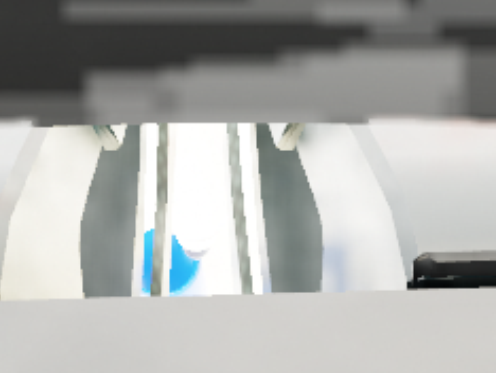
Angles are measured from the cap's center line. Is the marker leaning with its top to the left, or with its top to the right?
Top to the right
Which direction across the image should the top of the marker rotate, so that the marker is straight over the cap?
Left
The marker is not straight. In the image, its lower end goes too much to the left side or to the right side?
left
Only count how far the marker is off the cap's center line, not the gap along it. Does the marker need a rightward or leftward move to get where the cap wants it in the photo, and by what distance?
Leftward, 4.7 mm
